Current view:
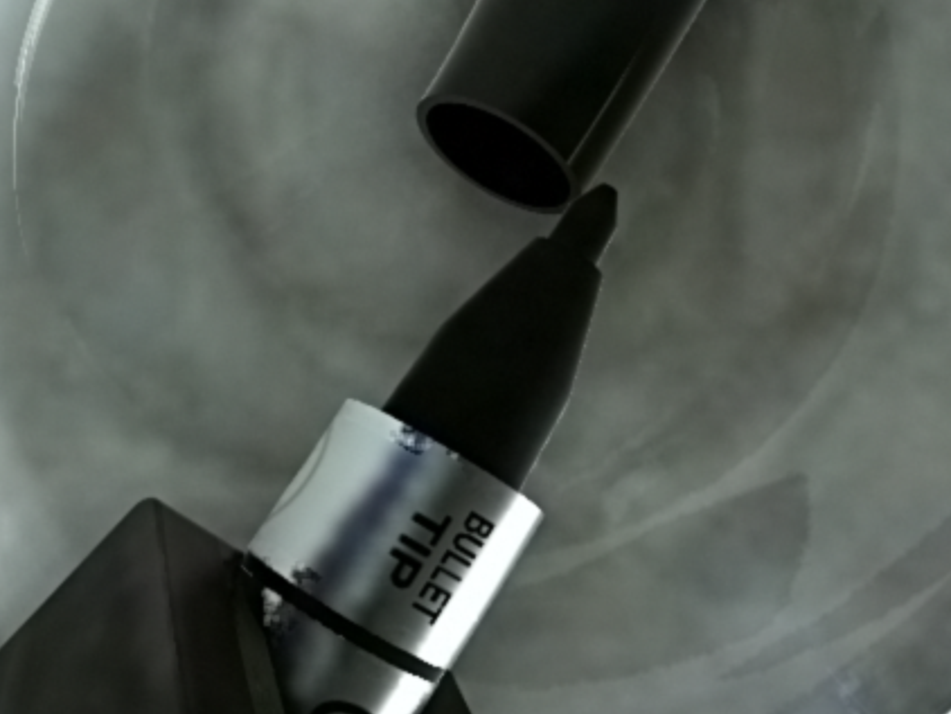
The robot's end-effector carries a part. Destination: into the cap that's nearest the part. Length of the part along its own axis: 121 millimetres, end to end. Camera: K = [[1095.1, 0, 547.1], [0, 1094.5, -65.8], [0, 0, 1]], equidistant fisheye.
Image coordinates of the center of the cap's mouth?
(496, 157)
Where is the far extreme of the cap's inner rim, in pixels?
(483, 186)
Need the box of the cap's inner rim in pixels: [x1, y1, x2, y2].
[426, 102, 569, 207]
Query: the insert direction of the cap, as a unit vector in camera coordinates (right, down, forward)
[0.47, -0.67, 0.58]
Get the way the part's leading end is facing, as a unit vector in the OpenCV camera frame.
[0.49, -0.70, 0.53]
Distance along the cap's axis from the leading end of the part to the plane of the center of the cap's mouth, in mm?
0.9 mm
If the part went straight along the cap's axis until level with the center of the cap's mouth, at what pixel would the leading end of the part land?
(615, 177)
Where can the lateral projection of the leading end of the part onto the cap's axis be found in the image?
(491, 165)
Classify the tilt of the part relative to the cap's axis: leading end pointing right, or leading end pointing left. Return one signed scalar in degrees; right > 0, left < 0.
+1
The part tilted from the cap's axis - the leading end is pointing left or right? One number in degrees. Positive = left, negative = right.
-1
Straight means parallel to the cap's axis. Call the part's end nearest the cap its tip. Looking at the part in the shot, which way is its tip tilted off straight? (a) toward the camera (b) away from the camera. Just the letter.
a
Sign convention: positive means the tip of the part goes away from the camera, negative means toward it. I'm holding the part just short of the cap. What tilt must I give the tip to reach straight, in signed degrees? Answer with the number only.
4
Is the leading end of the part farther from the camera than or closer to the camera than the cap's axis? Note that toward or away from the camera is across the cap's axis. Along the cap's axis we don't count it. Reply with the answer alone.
closer
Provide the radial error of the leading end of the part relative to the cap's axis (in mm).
11.8
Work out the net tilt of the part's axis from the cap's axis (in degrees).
4
